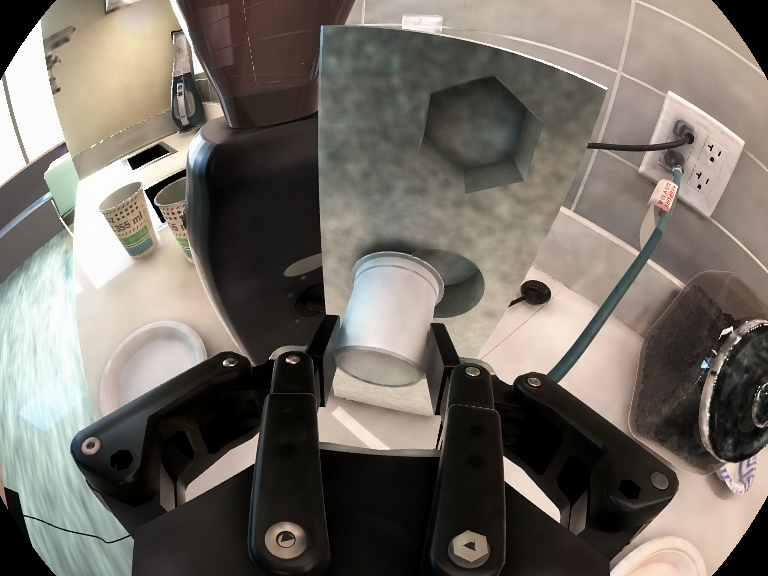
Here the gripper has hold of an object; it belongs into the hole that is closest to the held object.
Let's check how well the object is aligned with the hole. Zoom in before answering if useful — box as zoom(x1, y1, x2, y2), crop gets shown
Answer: zoom(230, 120, 560, 450)
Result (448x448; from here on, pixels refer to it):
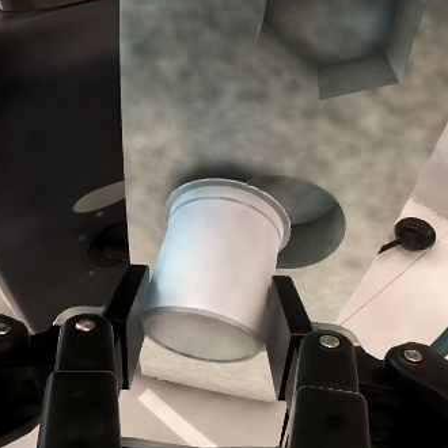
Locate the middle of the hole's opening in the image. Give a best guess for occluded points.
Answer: (280, 227)
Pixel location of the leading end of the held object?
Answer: (227, 222)
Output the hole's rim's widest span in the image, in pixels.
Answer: 129
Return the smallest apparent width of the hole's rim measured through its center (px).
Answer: 93
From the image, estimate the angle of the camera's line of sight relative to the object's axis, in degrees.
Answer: 51
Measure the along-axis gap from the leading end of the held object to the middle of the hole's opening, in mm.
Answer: 1.7
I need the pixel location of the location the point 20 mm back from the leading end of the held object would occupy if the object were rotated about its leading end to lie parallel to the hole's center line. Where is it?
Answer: (216, 265)
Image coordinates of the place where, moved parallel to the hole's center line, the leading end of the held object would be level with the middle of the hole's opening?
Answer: (227, 219)
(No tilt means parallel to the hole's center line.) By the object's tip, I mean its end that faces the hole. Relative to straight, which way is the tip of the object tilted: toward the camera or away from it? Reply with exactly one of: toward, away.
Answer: toward
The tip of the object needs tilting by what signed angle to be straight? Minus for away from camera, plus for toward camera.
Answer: -6°
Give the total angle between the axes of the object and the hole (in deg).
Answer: 6
